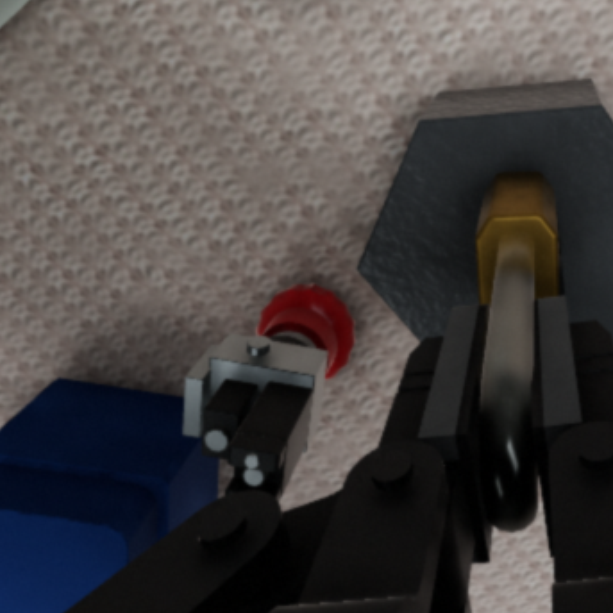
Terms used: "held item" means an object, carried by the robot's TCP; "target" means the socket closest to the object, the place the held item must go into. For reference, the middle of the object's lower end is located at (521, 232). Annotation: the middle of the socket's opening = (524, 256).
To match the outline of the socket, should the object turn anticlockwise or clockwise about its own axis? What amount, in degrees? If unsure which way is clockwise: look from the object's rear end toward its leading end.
anticlockwise, 3 degrees

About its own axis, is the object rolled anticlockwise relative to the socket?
no

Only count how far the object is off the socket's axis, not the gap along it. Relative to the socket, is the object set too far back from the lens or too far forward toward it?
Too far forward toward the lens, 8 mm.

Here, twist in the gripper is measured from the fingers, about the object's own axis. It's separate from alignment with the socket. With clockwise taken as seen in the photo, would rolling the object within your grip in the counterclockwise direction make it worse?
No

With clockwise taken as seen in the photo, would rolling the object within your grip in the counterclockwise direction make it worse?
No
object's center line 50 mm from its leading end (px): (516, 334)
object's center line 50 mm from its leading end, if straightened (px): (515, 339)
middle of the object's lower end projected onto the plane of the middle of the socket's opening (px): (521, 229)
